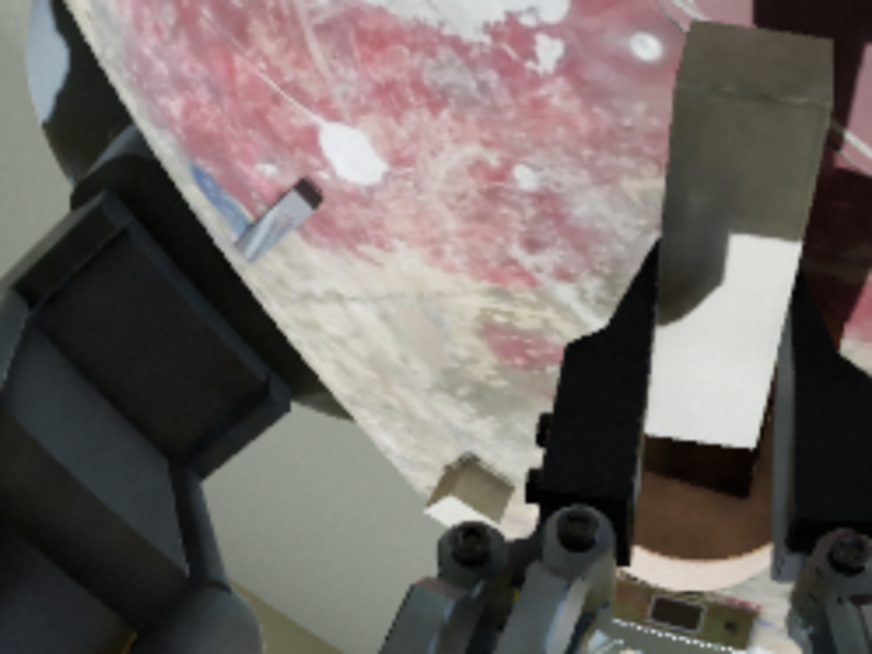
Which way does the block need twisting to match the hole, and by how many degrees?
Clockwise, 9.0°
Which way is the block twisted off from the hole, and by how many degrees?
Counterclockwise, 9.0°
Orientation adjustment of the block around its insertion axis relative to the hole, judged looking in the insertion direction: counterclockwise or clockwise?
clockwise
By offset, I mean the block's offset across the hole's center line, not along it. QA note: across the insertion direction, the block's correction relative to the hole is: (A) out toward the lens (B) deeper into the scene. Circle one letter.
A
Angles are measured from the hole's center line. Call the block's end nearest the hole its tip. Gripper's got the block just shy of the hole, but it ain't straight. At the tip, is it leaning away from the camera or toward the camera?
Toward
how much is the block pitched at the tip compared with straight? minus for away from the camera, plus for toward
+15.9°
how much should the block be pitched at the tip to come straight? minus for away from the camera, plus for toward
-15.9°
